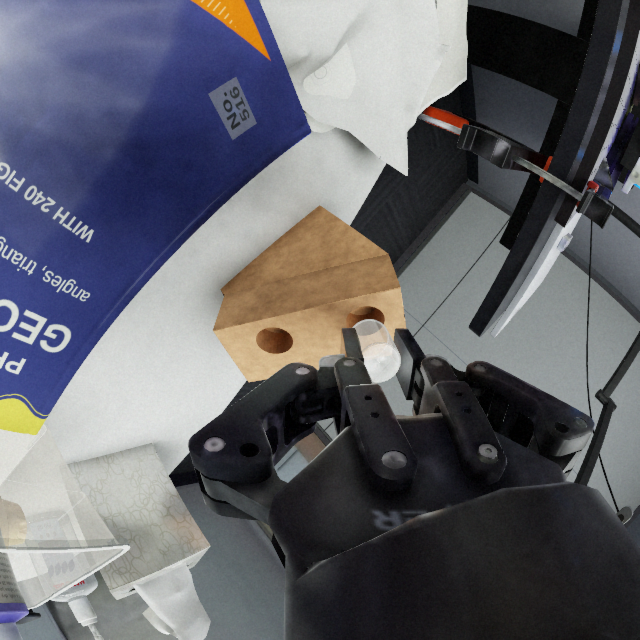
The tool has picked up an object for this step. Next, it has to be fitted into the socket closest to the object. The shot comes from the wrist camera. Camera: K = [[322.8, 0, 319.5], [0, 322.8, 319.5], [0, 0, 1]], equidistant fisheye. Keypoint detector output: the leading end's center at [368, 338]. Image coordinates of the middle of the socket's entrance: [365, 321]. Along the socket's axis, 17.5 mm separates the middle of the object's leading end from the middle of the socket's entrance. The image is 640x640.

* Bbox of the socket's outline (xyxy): [345, 306, 384, 335]
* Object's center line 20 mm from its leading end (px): [374, 352]
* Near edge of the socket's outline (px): [362, 306]
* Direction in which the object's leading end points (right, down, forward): [-0.01, -0.29, 0.96]
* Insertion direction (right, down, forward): [-0.01, -0.66, 0.75]
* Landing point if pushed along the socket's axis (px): [365, 319]

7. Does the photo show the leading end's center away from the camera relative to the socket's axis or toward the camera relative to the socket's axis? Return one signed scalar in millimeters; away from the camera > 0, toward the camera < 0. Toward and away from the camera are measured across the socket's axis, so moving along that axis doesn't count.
-2.2

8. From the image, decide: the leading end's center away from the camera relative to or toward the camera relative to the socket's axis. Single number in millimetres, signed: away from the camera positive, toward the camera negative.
-2.2

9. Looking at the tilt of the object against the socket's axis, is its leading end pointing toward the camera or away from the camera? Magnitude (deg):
24° away

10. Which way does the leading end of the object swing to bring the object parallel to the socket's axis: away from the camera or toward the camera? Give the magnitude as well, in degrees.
24° toward

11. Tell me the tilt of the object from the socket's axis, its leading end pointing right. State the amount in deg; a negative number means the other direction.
-5
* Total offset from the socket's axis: 2.2 mm
